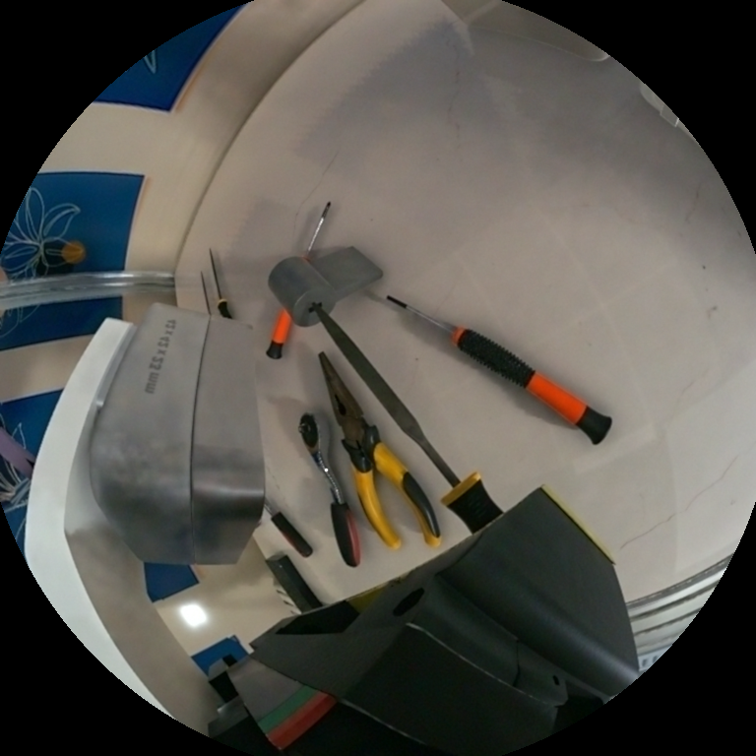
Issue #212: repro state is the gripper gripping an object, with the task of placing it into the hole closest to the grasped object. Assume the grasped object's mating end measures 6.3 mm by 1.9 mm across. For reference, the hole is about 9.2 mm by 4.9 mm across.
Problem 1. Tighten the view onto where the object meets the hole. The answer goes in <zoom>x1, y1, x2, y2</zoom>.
<zoom>280, 270, 380, 370</zoom>
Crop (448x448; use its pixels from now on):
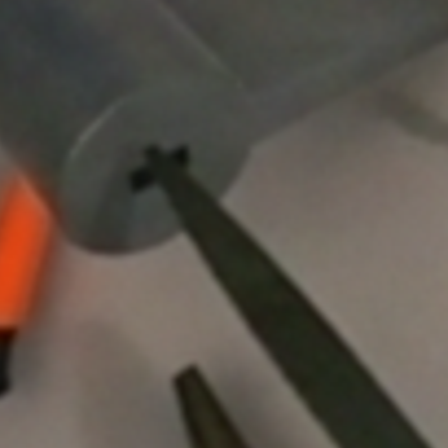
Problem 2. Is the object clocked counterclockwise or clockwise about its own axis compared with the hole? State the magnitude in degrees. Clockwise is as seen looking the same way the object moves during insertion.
Unclear from this view: somewhere between 19° clockwise and 16° counterclockwise. A closer look or another angle would help.
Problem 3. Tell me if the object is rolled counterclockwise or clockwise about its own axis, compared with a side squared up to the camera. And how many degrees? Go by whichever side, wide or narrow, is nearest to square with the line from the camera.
Can't tell exactly from this view: probably between 45° clockwise and 10° clockwise. I'd look again from closer, or from another side.
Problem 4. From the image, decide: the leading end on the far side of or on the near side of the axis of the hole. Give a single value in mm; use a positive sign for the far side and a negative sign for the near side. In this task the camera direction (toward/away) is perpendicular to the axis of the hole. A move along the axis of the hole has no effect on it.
-10
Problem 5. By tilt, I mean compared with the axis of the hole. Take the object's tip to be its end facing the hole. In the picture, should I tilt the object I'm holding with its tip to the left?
Yes
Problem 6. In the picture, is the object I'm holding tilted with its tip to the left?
No
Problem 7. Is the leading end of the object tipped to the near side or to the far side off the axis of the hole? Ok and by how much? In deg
7° to the far side
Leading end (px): (148, 148)
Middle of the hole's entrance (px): (159, 169)
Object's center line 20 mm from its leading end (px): (223, 244)
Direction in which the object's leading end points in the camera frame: [-0.56, -0.71, 0.43]
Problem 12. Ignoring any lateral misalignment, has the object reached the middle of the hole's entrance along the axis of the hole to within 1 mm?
No
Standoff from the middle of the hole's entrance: 4 mm
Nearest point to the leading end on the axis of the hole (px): (175, 187)
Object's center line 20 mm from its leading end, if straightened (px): (235, 250)
